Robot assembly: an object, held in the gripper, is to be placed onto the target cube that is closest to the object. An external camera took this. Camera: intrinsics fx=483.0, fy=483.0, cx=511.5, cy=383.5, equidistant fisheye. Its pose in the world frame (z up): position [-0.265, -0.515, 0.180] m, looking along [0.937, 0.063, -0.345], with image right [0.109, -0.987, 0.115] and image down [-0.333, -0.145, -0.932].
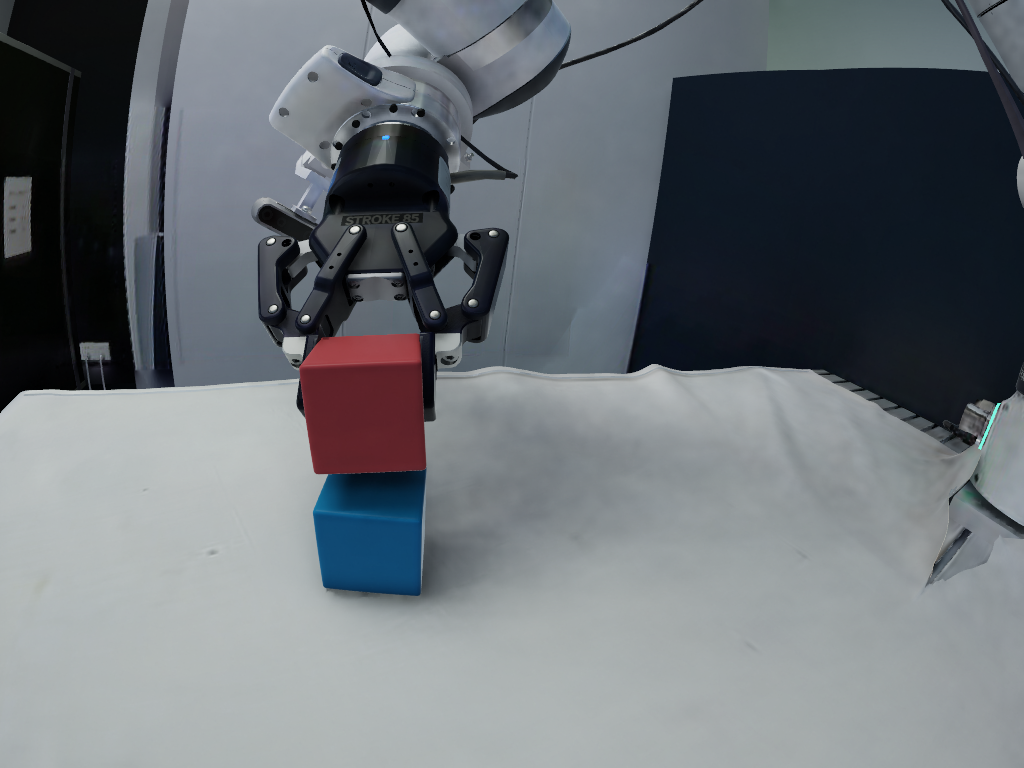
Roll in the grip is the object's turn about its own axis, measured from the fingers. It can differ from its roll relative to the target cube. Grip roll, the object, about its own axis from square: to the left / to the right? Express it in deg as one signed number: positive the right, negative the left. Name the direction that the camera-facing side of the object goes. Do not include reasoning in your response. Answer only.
+5
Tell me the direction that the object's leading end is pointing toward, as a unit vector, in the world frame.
[-0.01, -0.09, -1.00]
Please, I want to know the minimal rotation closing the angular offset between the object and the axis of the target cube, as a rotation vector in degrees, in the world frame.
[5, -1, 0]
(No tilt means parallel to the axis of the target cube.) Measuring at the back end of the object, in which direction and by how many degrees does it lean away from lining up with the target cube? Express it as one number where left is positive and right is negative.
+5°
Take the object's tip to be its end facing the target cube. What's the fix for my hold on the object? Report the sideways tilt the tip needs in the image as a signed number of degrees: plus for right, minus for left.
-5°
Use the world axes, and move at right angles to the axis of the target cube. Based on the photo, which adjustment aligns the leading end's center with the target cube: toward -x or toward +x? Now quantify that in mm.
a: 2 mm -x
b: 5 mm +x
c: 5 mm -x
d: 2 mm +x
c
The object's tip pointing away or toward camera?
toward
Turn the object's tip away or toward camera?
away
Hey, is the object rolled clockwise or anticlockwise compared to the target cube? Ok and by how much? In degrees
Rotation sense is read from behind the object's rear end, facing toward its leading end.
Anticlockwise, 5 degrees
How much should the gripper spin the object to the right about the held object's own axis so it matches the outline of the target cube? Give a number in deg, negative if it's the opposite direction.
-5
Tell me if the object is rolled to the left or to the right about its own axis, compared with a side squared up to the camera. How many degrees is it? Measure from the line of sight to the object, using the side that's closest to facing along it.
Left, 7 degrees
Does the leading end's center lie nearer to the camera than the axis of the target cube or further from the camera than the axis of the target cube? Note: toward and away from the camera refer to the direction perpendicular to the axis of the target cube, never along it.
Further
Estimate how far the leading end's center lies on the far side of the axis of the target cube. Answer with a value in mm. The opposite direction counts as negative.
+5
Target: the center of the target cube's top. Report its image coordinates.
(373, 485)
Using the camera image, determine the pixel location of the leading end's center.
(373, 448)
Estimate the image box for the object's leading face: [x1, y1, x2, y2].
[313, 425, 426, 476]
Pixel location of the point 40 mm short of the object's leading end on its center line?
(366, 368)
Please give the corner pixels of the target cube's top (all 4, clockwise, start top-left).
(335, 455), (427, 463), (421, 520), (311, 510)
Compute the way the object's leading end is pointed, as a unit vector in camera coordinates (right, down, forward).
[-0.02, 0.94, 0.33]
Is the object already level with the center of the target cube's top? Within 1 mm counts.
No
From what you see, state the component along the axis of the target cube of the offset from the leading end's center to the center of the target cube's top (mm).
17 mm
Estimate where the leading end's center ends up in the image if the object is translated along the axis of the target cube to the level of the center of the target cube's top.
(373, 479)
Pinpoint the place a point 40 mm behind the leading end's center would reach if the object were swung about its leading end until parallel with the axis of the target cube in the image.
(373, 369)
